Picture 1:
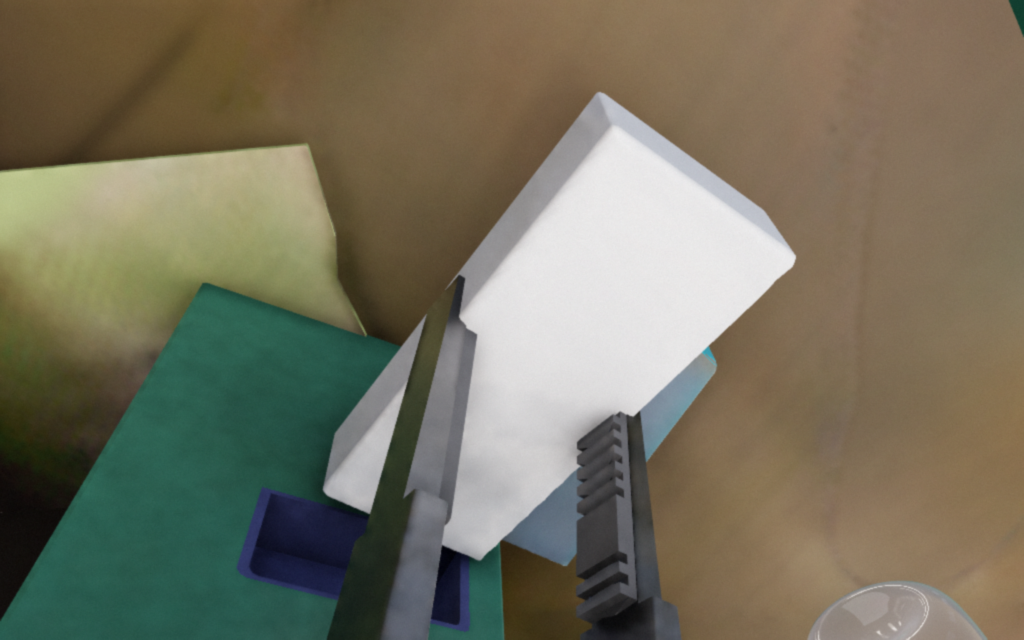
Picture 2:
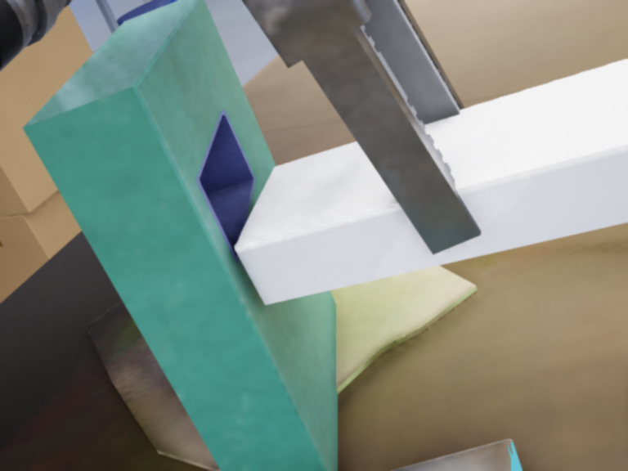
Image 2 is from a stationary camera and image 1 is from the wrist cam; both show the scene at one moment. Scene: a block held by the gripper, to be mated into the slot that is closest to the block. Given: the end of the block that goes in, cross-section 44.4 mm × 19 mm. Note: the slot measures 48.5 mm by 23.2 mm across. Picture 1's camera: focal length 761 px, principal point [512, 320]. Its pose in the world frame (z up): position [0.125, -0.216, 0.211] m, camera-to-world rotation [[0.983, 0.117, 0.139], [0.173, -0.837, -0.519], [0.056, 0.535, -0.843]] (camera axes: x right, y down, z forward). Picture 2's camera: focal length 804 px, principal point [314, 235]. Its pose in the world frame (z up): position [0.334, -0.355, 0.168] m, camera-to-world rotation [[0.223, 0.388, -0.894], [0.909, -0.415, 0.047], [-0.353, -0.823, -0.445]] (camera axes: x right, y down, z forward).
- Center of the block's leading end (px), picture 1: [405, 501]
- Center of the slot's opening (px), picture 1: [363, 558]
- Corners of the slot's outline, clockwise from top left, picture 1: [270, 493], [460, 546], [459, 626], [246, 573]
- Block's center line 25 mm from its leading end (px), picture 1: [460, 438]
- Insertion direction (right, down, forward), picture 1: [-0.43, 0.78, 0.46]
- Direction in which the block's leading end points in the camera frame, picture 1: [-0.58, 0.68, 0.44]
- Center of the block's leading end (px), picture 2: [267, 231]
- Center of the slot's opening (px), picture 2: [229, 179]
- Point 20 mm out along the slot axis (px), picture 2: [296, 156]
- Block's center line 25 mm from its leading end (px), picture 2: [350, 208]
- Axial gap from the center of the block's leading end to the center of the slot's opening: 5.7 mm
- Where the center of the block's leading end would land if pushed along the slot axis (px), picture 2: [248, 237]
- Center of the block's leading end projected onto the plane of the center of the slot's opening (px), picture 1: [397, 516]
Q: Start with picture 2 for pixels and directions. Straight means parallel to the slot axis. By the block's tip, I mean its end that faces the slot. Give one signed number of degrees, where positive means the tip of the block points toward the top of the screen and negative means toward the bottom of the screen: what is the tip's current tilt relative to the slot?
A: 2.0
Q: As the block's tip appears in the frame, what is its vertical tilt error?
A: Tip tilted up
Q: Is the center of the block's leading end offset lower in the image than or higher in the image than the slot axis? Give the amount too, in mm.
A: 17.0 mm lower
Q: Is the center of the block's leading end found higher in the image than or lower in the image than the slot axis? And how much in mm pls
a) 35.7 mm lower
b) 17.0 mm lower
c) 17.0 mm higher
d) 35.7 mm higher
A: b
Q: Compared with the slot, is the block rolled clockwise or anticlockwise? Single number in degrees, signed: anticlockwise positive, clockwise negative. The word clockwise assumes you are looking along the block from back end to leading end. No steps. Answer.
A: 0.9
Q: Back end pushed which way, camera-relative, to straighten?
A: Away from the camera.
